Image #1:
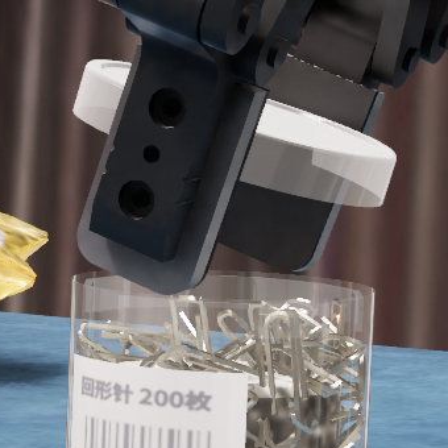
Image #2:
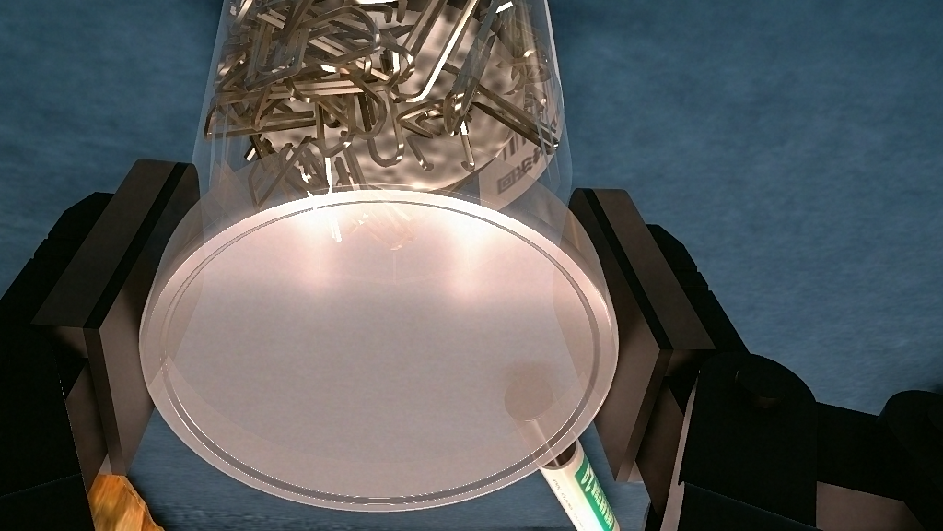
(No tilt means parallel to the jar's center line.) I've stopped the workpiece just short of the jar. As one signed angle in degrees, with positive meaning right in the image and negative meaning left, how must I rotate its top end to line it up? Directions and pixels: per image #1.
-14°

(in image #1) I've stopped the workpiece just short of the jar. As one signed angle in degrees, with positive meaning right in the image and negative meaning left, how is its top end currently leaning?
14°

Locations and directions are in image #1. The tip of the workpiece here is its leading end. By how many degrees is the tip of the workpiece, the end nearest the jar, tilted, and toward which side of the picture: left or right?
14° to the left

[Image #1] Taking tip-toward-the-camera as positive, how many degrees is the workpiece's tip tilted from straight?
-4 degrees
